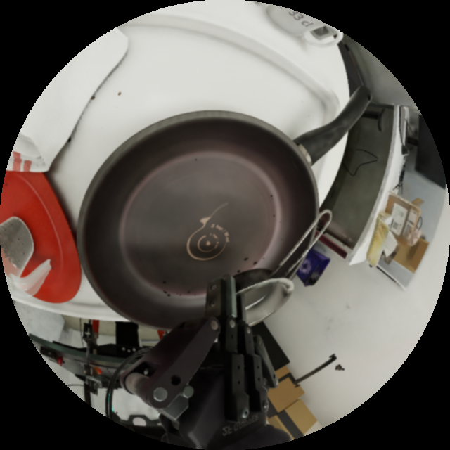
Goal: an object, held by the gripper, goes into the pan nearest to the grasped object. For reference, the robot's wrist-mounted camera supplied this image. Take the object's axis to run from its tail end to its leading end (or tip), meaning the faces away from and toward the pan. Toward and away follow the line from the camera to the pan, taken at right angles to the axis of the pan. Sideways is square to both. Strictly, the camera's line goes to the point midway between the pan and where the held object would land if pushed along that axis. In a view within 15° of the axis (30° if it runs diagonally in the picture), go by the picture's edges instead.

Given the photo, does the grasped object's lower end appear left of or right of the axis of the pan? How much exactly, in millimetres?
right, 4.6 mm

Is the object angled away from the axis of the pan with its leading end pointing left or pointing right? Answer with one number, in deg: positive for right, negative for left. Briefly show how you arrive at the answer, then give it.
Leading end at [242, 293]
20 mm back along its center line: [250, 307]
If it were straight, that would be at [251, 306]
The difference has a component of 1.4 px left
At about 0.95 px/mm, that's 1.4 / 0.95 = 1.5 mm
Its tail end leans asin(1.5 / 20) = 4° that way, so its leading end points right
So: 4

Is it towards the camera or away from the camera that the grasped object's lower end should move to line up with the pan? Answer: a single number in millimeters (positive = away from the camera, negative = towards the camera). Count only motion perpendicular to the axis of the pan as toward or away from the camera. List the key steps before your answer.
Leading end at [242, 293], pan at [223, 268]
Gap along the axis ≈ 27.7 mm
Pushed straight in, it lands at [232, 276]
Its miss has a component of 11.6 px away from the camera
Scale that way ≈ 0.52 px/mm
Offset = 11.6 / 0.52 = 22.3 mm
So: -22.3
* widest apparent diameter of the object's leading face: 73 px
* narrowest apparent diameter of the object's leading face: 35 px
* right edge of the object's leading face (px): [274, 276]
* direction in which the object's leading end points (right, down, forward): [-0.31, -0.50, 0.81]
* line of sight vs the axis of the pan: 49°
